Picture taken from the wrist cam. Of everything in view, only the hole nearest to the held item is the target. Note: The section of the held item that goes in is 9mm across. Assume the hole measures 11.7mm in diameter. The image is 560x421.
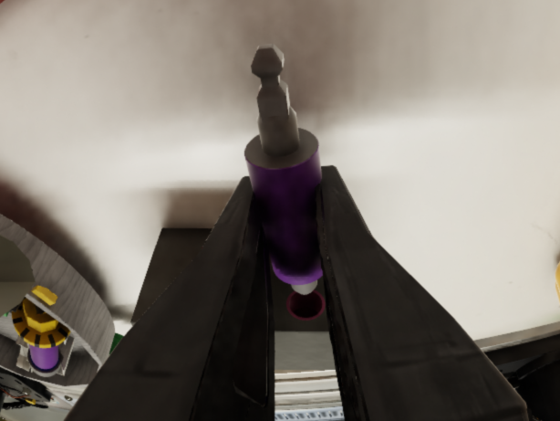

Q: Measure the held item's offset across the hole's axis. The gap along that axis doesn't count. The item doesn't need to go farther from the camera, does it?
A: No, it doesn't.
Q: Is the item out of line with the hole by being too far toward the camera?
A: No
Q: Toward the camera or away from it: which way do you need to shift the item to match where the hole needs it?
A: Toward
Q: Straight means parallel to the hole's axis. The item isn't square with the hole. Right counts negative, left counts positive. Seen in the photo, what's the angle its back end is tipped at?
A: 6.5°
